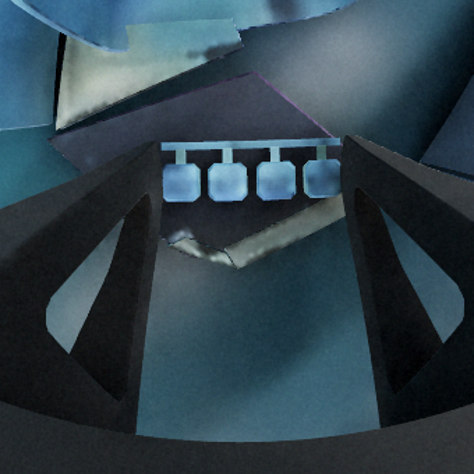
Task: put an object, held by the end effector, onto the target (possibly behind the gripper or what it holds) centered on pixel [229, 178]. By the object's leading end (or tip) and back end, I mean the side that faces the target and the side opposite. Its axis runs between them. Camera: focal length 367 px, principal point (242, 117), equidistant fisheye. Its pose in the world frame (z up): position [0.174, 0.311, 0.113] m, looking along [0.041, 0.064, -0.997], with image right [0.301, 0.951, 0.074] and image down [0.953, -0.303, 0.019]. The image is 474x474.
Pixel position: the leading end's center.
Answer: (251, 170)

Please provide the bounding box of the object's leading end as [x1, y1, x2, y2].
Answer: [162, 137, 340, 200]

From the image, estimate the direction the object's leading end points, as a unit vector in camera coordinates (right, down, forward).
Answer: [0.02, 0.14, 0.99]

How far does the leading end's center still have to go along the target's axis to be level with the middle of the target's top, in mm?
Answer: Hard to tell from nearly end-on: roughly 0 to 10 mm. A look from the side would settle it.

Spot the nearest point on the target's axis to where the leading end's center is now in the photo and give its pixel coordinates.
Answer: (230, 182)

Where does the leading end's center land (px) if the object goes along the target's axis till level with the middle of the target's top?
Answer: (249, 166)

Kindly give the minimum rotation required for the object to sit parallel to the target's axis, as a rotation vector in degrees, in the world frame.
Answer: [-2, 10, 0]

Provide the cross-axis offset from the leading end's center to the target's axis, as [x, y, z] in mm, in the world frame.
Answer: [1.6, -6.7, 0.0]

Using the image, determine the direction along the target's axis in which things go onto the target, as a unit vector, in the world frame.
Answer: [0.00, 0.00, -1.00]

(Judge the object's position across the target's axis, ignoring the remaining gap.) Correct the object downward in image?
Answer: Yes

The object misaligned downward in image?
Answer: No

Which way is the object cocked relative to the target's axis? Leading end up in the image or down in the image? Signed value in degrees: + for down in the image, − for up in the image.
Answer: 9

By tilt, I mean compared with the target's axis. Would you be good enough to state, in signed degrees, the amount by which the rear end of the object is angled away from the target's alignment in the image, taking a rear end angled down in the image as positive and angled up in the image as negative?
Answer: -9°
